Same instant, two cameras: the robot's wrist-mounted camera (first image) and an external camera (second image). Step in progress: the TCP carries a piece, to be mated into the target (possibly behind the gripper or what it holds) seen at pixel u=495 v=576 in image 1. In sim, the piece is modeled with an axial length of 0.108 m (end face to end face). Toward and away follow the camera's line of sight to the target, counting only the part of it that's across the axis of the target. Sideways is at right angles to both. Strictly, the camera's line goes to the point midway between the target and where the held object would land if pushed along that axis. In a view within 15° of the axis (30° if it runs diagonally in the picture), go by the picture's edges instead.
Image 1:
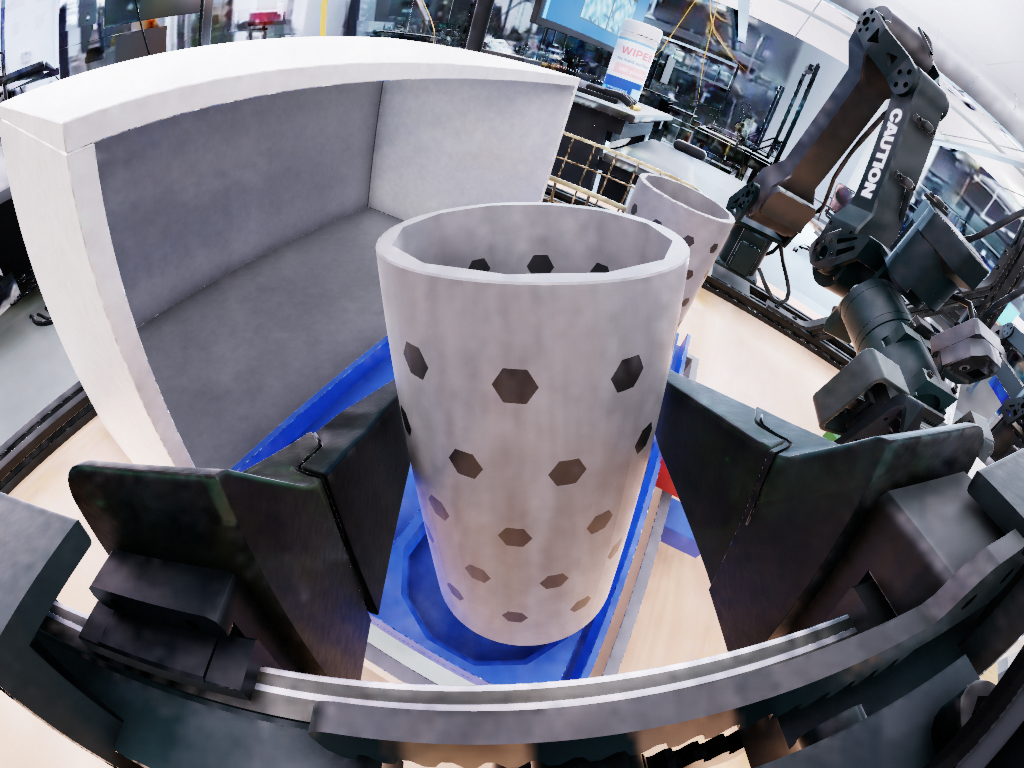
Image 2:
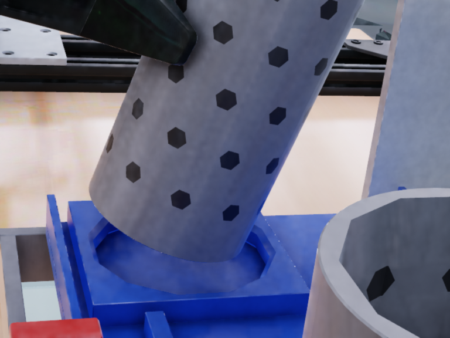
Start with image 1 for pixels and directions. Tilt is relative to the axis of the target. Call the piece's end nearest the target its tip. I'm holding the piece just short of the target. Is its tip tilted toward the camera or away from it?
Toward the camera.
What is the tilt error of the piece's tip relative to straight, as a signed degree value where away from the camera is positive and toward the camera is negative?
-2°
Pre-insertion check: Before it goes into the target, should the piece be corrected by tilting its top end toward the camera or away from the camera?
Its top end should be tilted 2° toward the camera.
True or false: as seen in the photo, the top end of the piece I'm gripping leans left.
True
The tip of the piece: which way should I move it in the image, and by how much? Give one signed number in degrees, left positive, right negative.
17°
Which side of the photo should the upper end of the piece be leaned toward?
The right.
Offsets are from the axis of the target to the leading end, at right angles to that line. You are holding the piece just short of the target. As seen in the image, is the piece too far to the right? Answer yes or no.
Yes
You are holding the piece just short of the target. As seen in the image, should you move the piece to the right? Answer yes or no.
No
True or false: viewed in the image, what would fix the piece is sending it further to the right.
False
